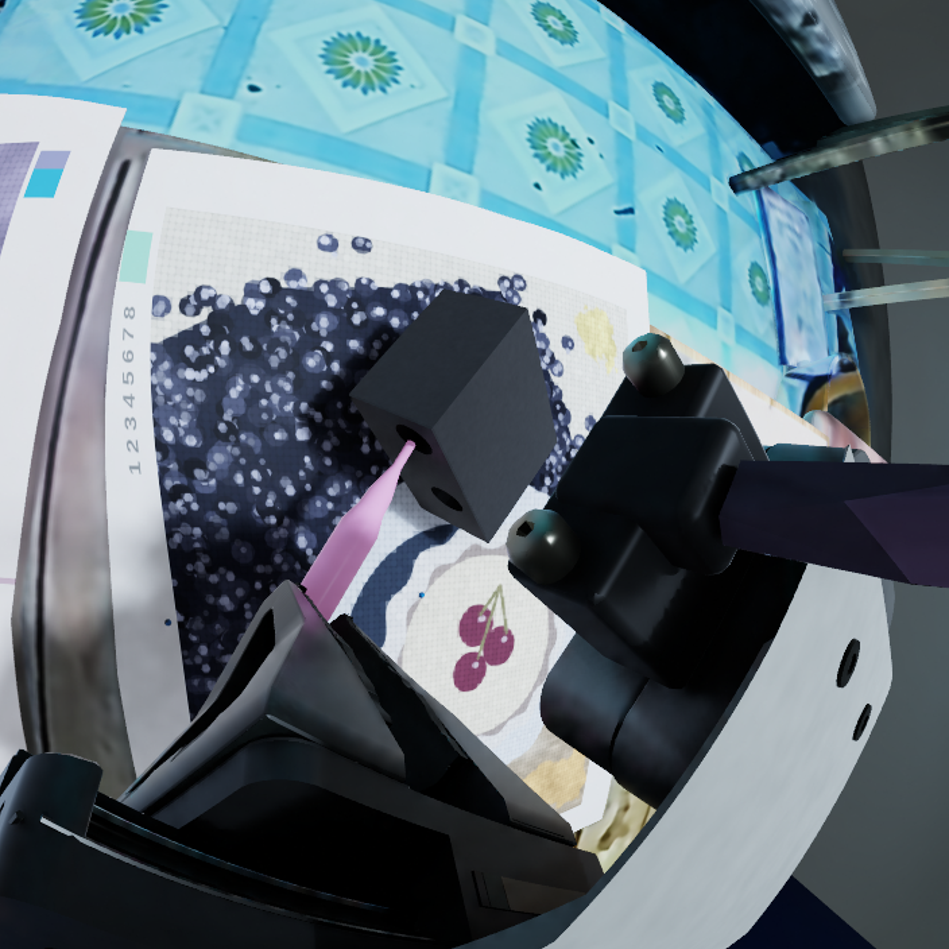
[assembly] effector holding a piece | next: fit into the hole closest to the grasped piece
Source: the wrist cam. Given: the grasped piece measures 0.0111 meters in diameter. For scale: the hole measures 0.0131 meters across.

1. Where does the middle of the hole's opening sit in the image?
[413, 439]

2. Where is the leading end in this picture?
[411, 443]

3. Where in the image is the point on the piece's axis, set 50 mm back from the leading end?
[321, 591]

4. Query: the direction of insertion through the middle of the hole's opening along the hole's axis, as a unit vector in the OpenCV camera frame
[0.59, -0.77, 0.25]

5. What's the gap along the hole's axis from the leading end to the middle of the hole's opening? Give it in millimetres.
1 mm

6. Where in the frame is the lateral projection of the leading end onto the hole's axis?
[411, 443]

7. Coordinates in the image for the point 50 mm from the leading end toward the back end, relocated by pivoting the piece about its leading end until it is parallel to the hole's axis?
[303, 581]

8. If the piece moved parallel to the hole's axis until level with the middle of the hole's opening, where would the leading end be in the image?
[414, 440]

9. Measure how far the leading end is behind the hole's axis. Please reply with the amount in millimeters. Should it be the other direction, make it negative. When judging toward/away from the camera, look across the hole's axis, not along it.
0

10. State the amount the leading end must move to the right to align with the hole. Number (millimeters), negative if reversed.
0

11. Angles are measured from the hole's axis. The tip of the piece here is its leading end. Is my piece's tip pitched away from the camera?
Yes.

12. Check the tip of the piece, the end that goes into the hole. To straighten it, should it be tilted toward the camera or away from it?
Toward the camera

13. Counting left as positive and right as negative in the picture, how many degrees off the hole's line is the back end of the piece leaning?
-6°
